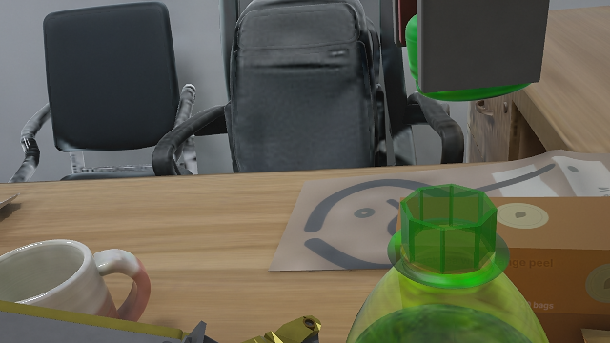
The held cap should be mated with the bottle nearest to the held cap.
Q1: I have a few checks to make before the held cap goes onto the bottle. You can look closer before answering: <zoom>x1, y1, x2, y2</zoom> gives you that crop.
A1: <zoom>340, 10, 570, 240</zoom>
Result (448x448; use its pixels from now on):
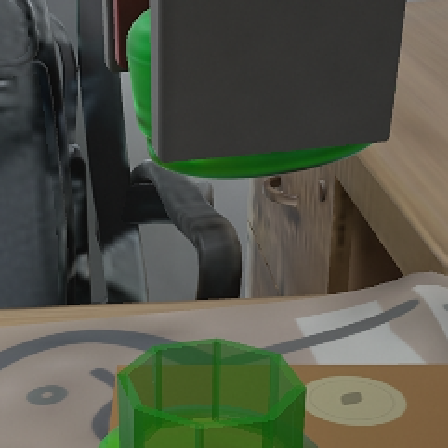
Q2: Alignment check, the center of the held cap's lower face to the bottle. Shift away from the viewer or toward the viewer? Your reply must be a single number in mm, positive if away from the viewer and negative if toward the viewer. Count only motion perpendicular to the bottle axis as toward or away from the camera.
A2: -4.2
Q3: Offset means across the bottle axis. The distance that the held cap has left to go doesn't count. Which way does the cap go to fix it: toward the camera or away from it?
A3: Toward the camera, 4.2 mm.
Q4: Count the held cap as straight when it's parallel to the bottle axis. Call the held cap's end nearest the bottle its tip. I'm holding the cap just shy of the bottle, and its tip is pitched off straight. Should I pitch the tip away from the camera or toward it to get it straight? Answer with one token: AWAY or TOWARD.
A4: TOWARD
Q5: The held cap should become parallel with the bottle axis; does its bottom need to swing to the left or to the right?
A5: left
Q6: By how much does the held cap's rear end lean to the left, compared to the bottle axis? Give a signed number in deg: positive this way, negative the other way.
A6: +6
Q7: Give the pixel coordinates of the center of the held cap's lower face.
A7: [264, 136]
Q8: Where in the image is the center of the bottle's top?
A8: [208, 380]
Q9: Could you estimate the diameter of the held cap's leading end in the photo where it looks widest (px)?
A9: 241 px
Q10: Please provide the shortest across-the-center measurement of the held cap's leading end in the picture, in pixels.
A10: 76 px
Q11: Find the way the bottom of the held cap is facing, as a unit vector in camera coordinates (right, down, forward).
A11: [0.22, 0.88, 0.43]
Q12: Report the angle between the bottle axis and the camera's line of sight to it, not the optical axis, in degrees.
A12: 60°
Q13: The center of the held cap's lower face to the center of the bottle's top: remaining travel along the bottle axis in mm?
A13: 32.5 mm
